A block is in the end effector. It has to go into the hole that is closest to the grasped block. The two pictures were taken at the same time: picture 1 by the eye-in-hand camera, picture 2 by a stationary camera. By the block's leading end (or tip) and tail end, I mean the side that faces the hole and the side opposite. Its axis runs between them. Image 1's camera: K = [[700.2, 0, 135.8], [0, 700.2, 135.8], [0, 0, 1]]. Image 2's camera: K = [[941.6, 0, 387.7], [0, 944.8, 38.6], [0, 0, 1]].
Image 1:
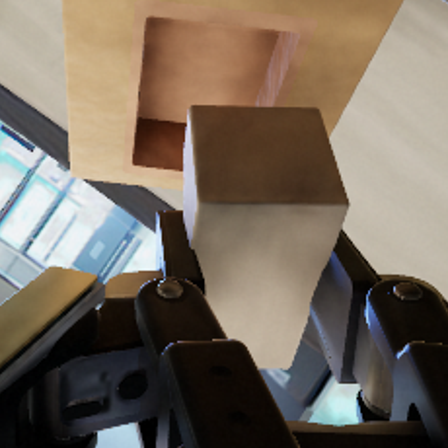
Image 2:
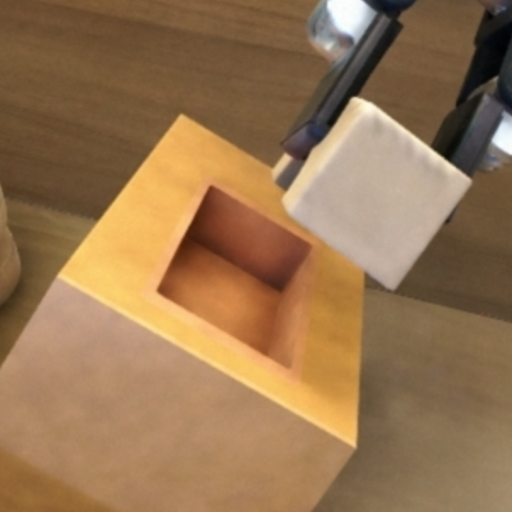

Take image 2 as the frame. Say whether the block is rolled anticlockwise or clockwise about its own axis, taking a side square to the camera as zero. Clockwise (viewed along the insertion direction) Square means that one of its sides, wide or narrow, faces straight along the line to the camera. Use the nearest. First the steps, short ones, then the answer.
Across its leading end, its midline runs from (275, 190) to (371, 261)
Square to the camera, that would run from (275, 189) to (372, 263)
So it's rolled about 12° anticlockwise
So: anticlockwise
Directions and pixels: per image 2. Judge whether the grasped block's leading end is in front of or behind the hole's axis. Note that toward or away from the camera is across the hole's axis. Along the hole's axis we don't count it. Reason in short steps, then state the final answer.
Image 2: leading end at (323, 226), hole at (245, 265)
Image 1: leading end at (235, 199), hole at (203, 109)
Let g be the gap along the axis, d the offset away from image 2's camera, and s the offset to the right in image 2
s ≈ 10.7 mm
In image 2 it looks 17.6 mm out along the axis: 0.9 g + 0.43 d - 0.01 s = 17.6
In image 1 it looks 21.7 mm out along the axis: 0.82 g - 0.56 d + 0.14 s = 21.7
Solving: g = 21.7 mm, d = -4.3 mm
So: in front
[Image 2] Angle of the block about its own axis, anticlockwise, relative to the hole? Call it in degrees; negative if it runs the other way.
1
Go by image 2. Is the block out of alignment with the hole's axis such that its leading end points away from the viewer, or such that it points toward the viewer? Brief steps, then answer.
If it were straight, the block would be seen about 69° from end-on
It's seen about 85° from end-on
Its tail end leans 85 - 69 = 16° away from the viewer, so its leading end points toward the viewer
So: toward
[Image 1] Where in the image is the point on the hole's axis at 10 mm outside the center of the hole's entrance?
(201, 142)
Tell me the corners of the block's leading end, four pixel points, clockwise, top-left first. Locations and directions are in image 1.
(188, 103), (320, 106), (272, 274), (168, 272)
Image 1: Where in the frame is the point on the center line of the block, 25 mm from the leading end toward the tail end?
(248, 282)
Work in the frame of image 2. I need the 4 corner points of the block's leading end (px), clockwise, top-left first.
(268, 173), (353, 236), (394, 293), (284, 212)
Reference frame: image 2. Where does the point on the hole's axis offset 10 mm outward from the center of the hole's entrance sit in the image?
(266, 233)
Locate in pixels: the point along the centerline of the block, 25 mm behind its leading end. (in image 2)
(385, 142)
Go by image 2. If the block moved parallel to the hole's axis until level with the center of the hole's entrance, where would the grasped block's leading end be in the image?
(276, 296)
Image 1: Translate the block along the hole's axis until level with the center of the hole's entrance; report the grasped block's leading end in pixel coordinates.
(237, 126)
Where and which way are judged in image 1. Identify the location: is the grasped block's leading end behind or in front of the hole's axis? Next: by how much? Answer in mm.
behind, 7.2 mm
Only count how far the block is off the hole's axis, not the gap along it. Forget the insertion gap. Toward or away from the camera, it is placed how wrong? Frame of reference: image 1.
Too far away from the camera
